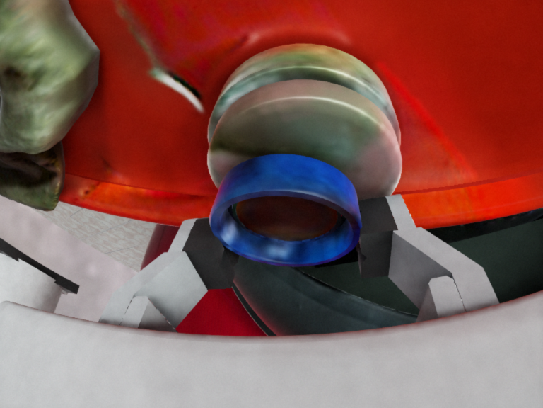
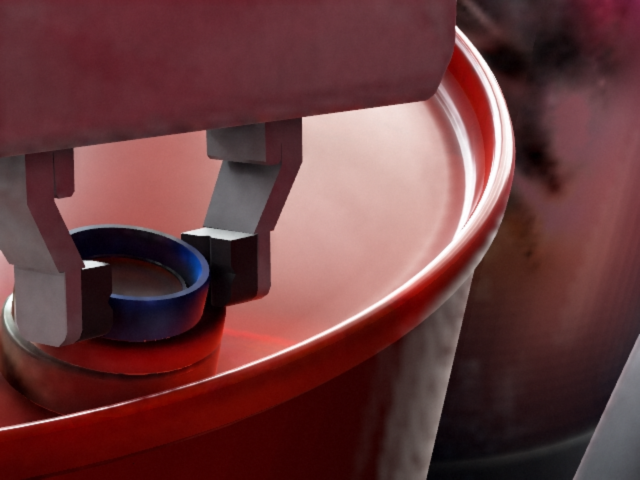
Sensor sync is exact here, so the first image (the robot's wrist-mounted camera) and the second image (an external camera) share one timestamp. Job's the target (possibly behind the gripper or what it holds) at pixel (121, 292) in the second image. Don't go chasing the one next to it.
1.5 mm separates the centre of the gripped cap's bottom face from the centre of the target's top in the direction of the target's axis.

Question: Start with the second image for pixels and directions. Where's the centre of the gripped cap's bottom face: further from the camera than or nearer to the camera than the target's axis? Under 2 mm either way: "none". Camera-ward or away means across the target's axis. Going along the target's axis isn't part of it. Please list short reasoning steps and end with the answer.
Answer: The second image: leading end at (122,303), target at (121,292)
The first image: leading end at (287,200), target at (303,181)
Let g be the gap along the axis, d the offset away from the second image's camera, and s the offset to the right in the second image
s ≈ 0.6 mm
In the second image it looks -2.7 mm out along the axis: 0.88 g + 0.47 d = -2.7
In the first image it looks 5.9 mm out along the axis: 0.77 g - 0.53 d + 0.36 s = 5.9
Solving: g = 1.5 mm, d = -8.5 mm
=> Nearer

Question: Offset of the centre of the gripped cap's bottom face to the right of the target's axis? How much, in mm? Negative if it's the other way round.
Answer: +0.6

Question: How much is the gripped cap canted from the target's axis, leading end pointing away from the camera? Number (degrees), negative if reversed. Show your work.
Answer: Leading end at (122,303)
10 mm back along its center line: (127,268)
If it were straight, that would be at (127,268)
The difference has a component of 0.1 px further from the camera
At about 1.88 px/mm, that's 0.1 / 1.88 = 0.1 mm
Its rear end leans asin(0.1 / 10) = 1° that way, so its leading end points nearer to the camera
=> -1

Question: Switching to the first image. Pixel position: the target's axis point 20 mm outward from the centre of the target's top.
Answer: (300,247)

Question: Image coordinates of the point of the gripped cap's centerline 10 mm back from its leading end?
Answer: (285,230)

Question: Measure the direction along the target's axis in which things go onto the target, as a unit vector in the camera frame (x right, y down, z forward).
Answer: [0.11, -0.82, 0.57]

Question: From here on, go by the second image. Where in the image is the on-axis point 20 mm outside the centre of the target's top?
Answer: (130,222)

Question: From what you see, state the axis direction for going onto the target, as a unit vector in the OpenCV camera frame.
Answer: [-0.16, 0.89, 0.43]

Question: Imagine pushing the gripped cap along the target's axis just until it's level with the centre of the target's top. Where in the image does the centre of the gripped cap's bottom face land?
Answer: (121,309)

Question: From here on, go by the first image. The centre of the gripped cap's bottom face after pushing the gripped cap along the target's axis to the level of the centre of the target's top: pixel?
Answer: (288,196)

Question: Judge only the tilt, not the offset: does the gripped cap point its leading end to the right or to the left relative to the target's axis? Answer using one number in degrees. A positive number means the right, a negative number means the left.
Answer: 0
